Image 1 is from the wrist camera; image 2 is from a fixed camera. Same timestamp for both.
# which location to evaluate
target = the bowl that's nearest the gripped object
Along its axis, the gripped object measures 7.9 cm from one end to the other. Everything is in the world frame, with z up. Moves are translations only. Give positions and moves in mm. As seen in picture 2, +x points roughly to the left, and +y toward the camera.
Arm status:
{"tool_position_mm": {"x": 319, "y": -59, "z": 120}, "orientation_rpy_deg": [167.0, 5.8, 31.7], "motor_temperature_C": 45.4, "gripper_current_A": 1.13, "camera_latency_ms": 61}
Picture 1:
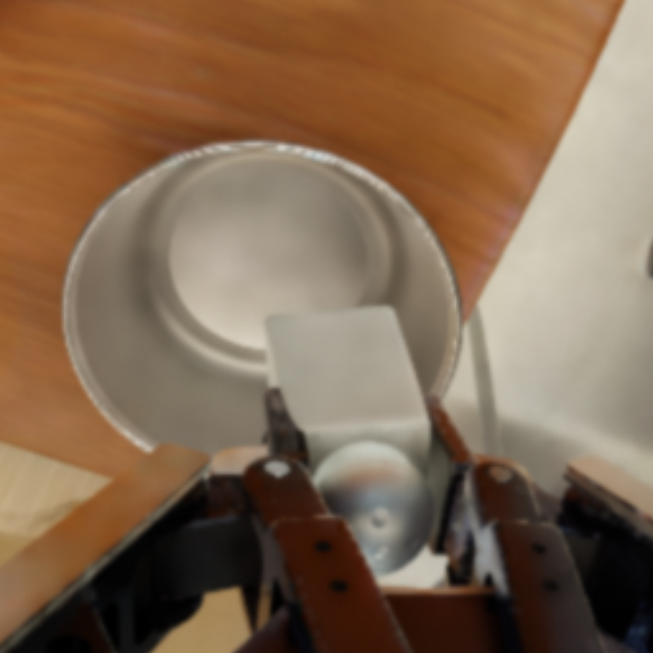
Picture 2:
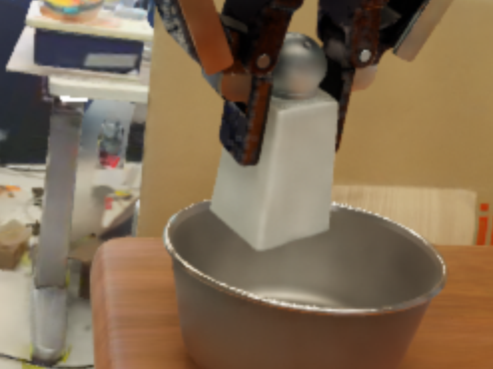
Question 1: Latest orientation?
[167.0, 5.8, 31.7]
